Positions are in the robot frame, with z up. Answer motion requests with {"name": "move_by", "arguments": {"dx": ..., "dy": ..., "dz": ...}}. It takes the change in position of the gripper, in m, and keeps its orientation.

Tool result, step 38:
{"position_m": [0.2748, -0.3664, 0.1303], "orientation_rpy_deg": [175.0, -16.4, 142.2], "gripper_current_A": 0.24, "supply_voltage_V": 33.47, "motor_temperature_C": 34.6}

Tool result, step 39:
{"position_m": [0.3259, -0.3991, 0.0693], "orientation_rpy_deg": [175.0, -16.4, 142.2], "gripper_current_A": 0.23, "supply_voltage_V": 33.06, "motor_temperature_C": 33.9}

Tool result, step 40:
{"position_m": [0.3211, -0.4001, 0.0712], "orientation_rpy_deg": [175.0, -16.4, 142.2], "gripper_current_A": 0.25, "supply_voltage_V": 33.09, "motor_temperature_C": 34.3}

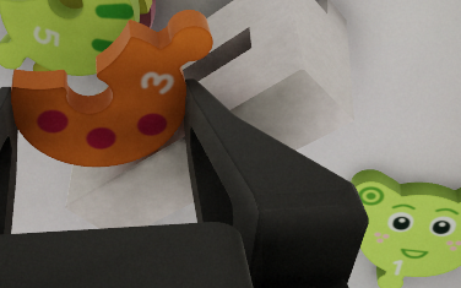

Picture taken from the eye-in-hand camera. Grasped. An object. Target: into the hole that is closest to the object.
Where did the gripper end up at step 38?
[0.2748, -0.3664, 0.1303]
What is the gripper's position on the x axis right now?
0.3211 m
